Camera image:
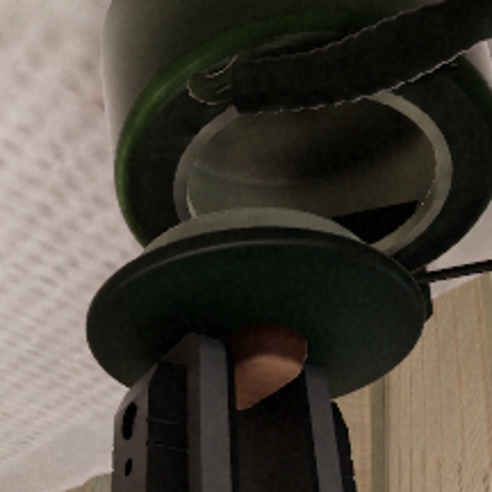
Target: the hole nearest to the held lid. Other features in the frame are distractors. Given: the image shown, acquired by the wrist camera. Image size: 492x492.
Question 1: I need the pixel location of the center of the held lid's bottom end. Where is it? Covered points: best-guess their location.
(253, 285)

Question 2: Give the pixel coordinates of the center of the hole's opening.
(315, 194)

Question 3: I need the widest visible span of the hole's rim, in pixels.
255

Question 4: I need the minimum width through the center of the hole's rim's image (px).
175

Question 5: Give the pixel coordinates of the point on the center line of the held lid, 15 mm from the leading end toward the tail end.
(257, 354)

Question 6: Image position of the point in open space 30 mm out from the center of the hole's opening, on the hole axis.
(332, 313)

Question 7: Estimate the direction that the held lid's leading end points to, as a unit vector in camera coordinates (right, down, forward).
[-0.06, -0.83, 0.56]

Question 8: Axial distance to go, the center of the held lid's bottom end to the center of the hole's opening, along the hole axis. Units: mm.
22.0 mm

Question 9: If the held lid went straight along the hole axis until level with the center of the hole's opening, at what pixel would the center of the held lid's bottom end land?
(247, 201)

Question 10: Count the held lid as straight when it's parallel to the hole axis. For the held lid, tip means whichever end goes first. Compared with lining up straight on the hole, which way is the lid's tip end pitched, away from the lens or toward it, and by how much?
Toward the lens, 2°

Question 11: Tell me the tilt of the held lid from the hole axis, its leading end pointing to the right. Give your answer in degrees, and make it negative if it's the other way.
0
